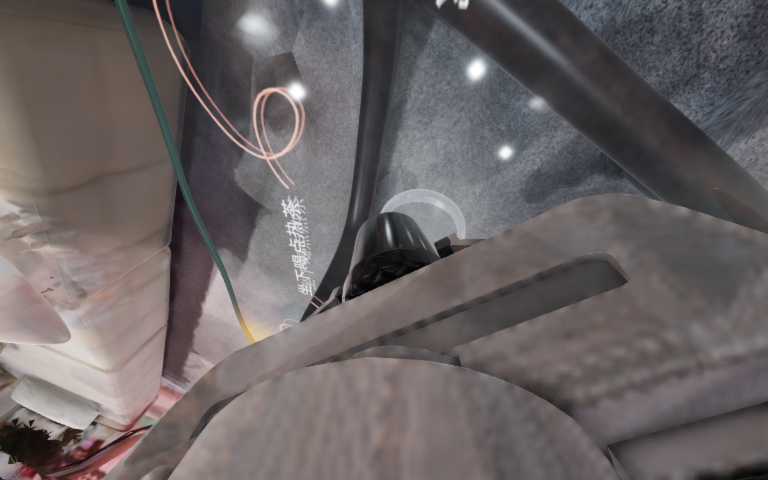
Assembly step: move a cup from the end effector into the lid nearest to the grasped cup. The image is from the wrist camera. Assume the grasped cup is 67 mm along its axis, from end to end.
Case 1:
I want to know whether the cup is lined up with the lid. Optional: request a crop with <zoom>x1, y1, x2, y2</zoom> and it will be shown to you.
<zoom>280, 120, 510, 350</zoom>
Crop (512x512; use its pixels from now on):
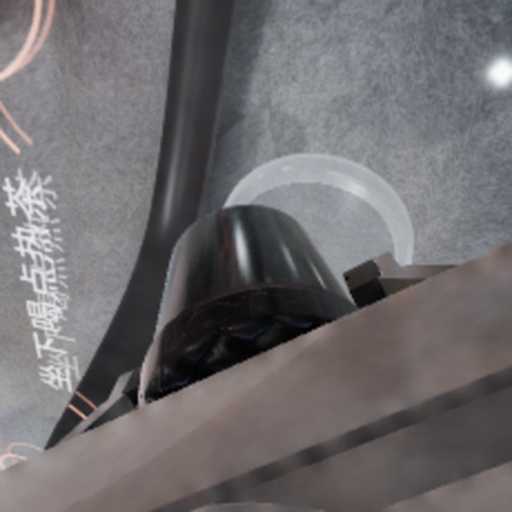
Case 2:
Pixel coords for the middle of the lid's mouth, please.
(309,259)
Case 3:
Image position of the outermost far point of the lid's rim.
(288,320)
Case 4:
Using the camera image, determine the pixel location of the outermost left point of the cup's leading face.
(170,258)
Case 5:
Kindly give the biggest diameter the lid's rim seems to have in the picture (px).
171 px
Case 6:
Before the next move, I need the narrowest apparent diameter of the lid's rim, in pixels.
140 px
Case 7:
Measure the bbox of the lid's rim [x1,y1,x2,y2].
[227, 183, 397, 325]
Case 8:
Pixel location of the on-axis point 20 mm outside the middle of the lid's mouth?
(301,294)
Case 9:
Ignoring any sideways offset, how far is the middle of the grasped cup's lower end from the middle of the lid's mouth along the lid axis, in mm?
8.8 mm
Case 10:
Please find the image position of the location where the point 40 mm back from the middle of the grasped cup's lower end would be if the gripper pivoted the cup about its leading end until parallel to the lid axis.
(213,345)
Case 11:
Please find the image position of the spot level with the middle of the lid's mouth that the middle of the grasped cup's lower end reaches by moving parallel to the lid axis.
(248,253)
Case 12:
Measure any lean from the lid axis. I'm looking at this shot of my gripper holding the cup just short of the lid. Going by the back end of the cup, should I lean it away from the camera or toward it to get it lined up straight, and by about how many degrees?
Away from the camera, 5.5°
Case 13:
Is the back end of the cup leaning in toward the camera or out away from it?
toward
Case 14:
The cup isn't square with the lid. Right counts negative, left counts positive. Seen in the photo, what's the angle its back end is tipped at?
-17.6°
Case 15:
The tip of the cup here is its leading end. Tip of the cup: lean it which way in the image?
Right
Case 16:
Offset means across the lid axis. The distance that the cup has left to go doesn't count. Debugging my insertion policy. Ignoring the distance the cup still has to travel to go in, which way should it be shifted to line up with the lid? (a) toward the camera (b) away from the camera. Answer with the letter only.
a
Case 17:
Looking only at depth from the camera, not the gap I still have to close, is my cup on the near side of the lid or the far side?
It's on the far side.
